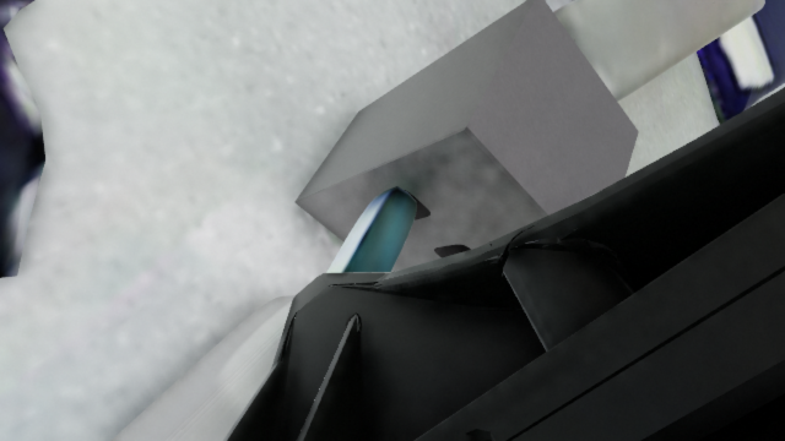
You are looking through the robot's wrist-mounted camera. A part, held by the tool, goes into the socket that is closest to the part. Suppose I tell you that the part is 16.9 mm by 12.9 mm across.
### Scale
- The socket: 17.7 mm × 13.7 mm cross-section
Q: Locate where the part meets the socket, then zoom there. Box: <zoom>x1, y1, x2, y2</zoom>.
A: <zoom>330, 120, 520, 310</zoom>
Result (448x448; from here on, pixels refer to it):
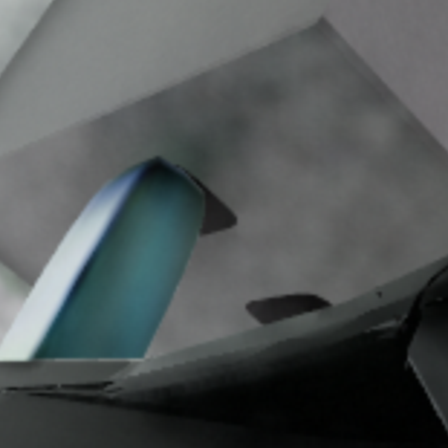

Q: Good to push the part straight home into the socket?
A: Not yet. Twist the part 5° clockwise, as seen from its rear end. Shift the part 2.7 mm right and 8.0 mm farther from the camera. Then push it straight in.

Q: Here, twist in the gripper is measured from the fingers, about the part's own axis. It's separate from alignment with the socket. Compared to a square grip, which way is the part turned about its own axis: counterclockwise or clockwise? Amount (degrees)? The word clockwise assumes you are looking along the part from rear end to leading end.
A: 9° counterclockwise

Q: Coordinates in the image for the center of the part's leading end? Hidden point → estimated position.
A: [165, 176]

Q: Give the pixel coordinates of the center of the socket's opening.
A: [172, 204]

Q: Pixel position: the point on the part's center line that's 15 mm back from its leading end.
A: [114, 270]

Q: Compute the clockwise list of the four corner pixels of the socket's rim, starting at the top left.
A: [102, 183], [176, 159], [247, 225], [169, 243]

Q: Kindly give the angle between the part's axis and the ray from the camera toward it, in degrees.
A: 62

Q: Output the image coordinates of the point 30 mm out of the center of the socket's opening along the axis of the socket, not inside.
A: [67, 389]

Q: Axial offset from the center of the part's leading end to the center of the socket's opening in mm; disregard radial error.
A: 1.3 mm

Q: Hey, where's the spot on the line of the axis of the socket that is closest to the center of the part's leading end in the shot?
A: [168, 211]

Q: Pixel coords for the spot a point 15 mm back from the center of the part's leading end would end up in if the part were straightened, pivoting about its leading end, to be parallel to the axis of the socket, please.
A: [112, 268]

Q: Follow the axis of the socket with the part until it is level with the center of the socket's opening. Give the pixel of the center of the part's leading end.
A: [169, 168]
